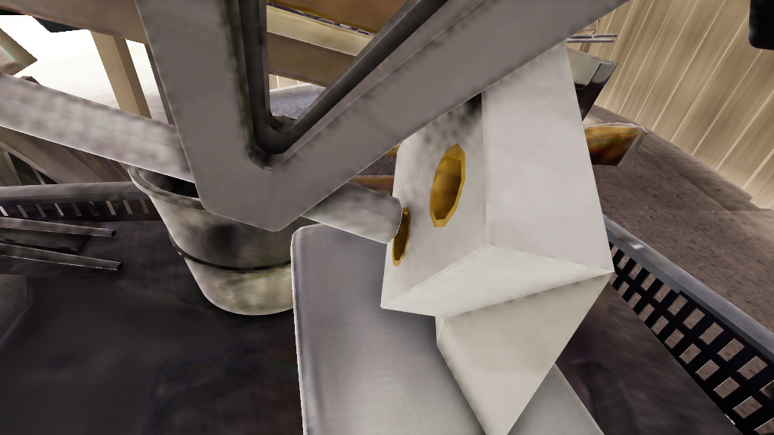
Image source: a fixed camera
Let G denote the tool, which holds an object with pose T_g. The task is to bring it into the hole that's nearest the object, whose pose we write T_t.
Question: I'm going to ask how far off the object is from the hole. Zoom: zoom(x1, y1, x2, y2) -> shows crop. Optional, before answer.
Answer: zoom(290, 170, 440, 320)
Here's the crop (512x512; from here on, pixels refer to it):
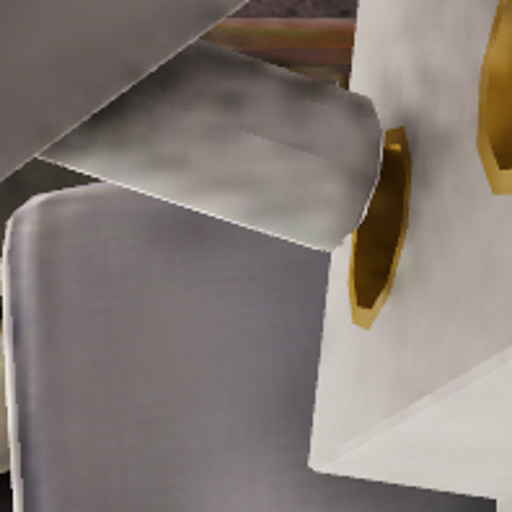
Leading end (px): (350, 176)
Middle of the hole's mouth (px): (377, 226)
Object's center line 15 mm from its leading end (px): (144, 109)
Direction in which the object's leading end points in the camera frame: [0.89, 0.29, 0.35]
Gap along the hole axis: 3.1 mm
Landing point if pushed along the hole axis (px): (392, 185)
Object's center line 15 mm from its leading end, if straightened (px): (134, 131)
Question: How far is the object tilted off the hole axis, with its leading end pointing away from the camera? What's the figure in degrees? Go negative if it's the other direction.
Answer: 9
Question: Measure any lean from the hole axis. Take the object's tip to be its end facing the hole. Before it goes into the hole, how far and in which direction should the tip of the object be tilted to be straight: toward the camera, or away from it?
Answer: 9° toward the camera
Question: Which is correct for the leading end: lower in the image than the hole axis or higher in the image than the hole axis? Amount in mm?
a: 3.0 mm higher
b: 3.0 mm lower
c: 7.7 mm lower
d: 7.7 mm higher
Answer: a
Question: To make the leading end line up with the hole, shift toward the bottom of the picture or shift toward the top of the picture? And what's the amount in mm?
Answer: Down, 3.0 mm
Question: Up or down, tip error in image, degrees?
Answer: Down 5°
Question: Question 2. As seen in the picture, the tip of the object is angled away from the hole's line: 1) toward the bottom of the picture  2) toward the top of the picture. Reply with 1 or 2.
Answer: 1
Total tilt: 11°
